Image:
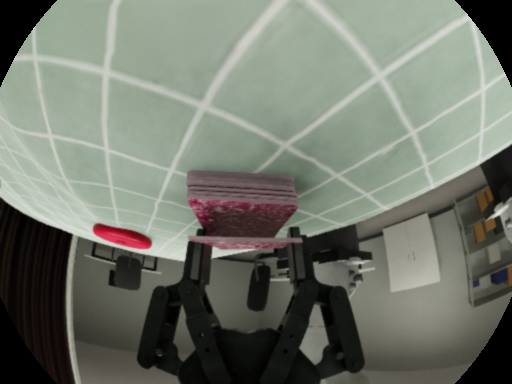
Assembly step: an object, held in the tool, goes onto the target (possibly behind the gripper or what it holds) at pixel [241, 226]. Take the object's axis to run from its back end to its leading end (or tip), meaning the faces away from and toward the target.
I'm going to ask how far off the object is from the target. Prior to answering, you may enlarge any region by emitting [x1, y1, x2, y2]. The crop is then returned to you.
[100, 154, 330, 384]
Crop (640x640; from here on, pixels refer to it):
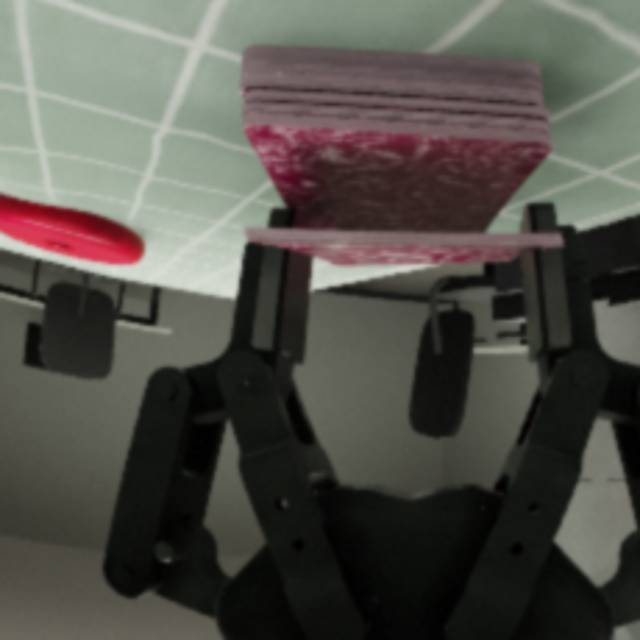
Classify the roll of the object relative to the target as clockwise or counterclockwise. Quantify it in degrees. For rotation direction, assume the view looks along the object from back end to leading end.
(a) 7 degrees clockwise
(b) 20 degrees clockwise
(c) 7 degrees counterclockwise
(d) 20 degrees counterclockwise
c
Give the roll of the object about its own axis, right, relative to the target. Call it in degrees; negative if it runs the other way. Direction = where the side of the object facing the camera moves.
-7
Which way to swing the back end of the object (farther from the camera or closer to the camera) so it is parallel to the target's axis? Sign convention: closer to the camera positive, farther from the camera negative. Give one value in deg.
8
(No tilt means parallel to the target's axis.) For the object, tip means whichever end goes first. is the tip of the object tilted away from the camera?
no
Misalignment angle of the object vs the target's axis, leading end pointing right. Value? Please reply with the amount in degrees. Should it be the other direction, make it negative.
-1
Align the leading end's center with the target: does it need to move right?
no
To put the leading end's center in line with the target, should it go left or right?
left
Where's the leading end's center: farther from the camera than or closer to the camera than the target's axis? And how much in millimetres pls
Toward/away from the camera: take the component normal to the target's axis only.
Hard to tell from this view: somewhere between 1 mm closer and 10 mm farther. A closer look or another angle would help.
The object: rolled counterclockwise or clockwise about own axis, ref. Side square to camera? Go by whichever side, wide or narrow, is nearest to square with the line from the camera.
counterclockwise
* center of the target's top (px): [392, 202]
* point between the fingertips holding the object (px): [413, 230]
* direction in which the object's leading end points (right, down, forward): [-0.01, -0.94, 0.33]
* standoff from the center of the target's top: 10 mm
